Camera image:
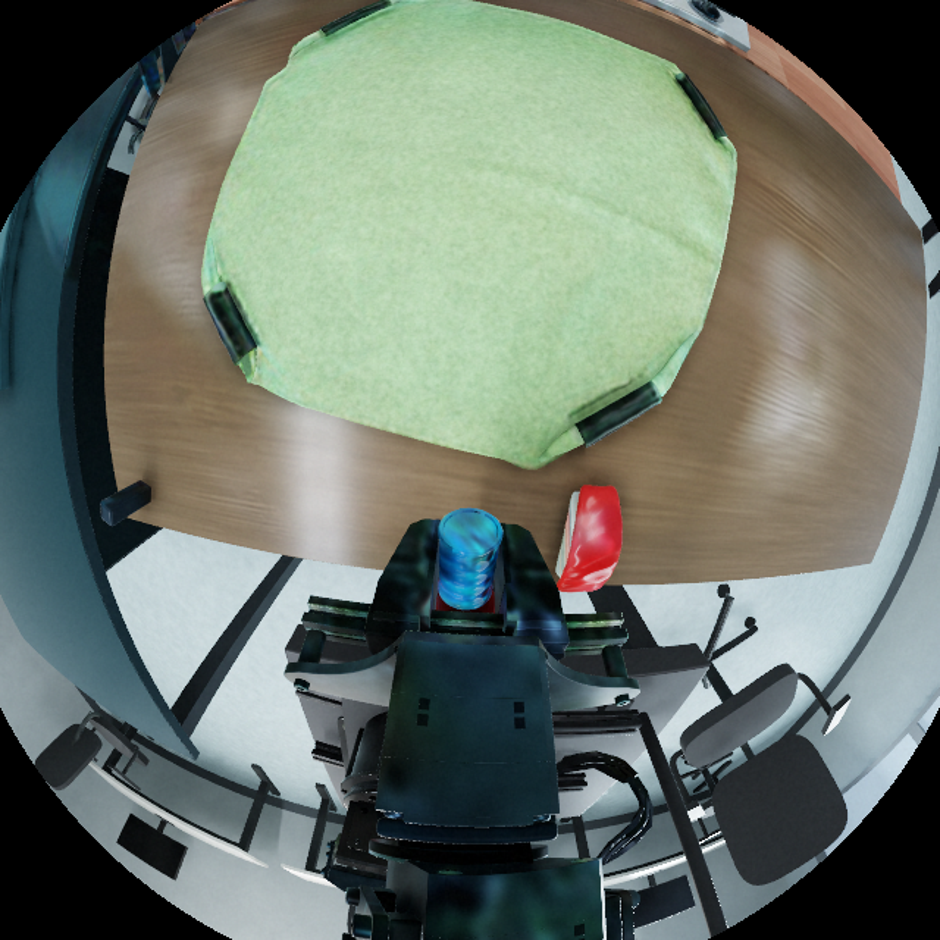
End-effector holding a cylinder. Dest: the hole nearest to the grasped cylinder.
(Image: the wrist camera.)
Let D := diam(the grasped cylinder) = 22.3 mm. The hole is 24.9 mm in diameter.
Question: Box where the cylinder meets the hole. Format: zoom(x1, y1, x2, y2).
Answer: zoom(400, 510, 550, 660)
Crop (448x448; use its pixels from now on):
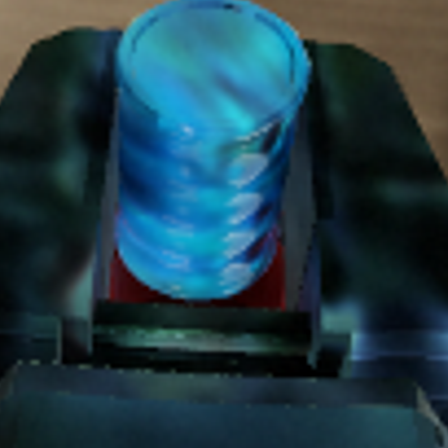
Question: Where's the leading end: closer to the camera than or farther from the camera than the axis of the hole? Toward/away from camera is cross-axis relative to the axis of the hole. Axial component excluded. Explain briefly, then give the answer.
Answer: Leading end at [196, 234], hole at [205, 281]
Gap along the axis ≈ 1.4 mm
Pushed straight in, it lands at [196, 240]
Its miss has a component of 39.9 px farther from the camera
Scale that way ≈ 5.9 px/mm
Offset = 39.9 / 5.9 = 6.8 mm
So: Farther
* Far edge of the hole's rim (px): [213, 209]
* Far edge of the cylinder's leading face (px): [203, 172]
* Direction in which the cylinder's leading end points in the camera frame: [-0.06, 0.81, 0.59]
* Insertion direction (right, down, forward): [-0.07, 0.82, 0.57]
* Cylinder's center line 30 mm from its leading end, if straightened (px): [212, 84]
